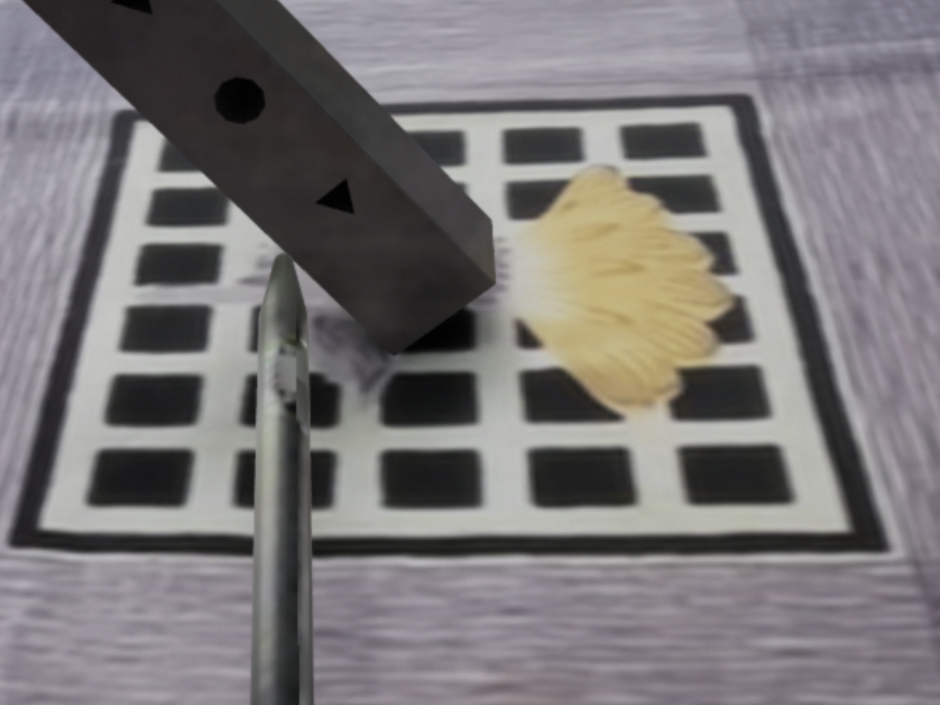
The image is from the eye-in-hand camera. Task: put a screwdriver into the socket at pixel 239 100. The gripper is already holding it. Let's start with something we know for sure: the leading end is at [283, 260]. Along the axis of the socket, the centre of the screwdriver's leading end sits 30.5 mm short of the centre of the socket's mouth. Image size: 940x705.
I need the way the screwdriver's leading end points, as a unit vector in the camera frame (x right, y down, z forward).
[0.08, -0.60, 0.79]
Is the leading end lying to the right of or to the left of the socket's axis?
Right
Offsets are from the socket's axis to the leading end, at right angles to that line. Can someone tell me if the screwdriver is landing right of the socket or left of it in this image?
It's landing right of it.
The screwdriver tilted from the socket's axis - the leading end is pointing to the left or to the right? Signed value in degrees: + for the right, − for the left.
-2
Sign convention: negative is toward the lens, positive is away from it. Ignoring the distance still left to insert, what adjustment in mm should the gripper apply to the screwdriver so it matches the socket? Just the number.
-7
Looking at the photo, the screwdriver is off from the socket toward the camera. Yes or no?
No
